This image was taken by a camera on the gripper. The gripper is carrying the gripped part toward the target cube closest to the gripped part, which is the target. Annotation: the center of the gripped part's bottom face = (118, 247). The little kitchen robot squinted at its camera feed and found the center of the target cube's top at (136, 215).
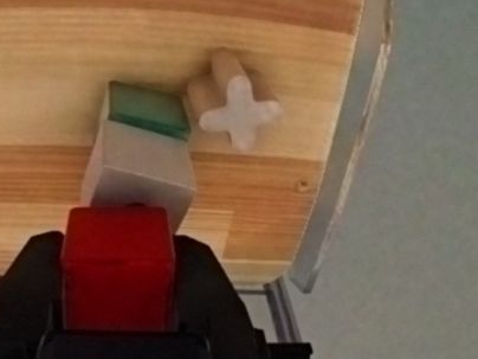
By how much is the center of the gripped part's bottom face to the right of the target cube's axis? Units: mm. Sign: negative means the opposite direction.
-6.2
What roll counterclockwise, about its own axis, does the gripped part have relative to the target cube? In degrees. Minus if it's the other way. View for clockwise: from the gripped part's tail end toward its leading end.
+17.4
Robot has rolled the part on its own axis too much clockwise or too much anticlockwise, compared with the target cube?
anticlockwise
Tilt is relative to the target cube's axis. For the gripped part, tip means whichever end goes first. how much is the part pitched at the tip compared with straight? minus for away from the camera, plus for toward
-9.2°
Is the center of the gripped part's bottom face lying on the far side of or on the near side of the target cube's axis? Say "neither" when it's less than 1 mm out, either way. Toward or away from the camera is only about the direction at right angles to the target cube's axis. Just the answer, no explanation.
far side
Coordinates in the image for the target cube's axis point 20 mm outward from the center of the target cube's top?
(139, 260)
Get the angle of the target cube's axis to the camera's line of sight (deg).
39.1 deg
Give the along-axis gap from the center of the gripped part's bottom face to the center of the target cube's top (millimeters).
5.4 mm
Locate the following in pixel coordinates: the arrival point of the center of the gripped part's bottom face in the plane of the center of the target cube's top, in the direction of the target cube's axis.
(117, 235)
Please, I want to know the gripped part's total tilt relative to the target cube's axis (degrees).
9.2 deg
